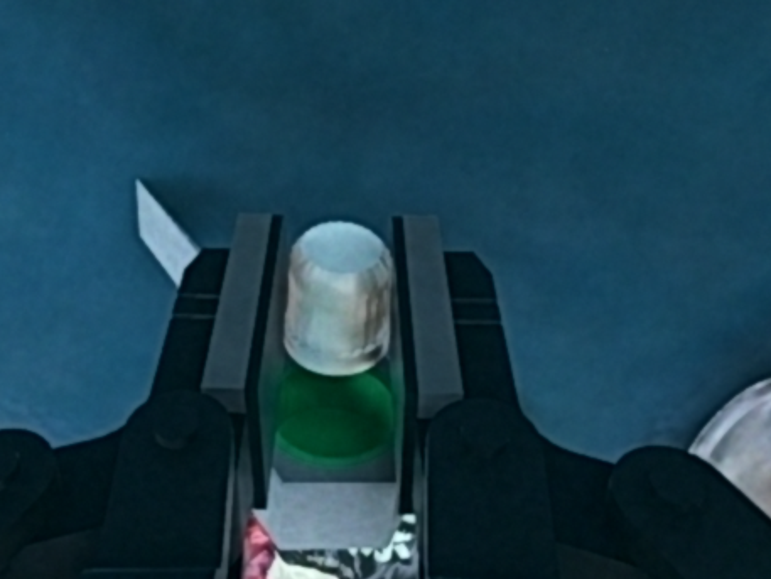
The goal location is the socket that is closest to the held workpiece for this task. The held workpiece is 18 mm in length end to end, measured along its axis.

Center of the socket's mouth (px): [333, 408]
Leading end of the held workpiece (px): [336, 337]
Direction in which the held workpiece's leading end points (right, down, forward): [-0.02, 0.83, 0.56]
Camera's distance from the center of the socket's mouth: 15.0 cm
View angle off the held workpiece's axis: 46°
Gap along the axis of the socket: 13.1 mm
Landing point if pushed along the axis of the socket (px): [331, 398]
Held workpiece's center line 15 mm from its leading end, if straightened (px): [343, 260]

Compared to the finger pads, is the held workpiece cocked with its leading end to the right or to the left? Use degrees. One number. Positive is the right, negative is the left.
-3

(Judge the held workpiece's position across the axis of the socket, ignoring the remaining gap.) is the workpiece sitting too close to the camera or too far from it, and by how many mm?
too far from the camera, 2.1 mm

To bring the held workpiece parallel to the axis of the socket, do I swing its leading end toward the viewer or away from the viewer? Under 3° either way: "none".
none

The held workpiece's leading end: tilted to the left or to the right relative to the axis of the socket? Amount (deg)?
Right, 1°

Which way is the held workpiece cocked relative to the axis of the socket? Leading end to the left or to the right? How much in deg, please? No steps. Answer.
Right, 1°
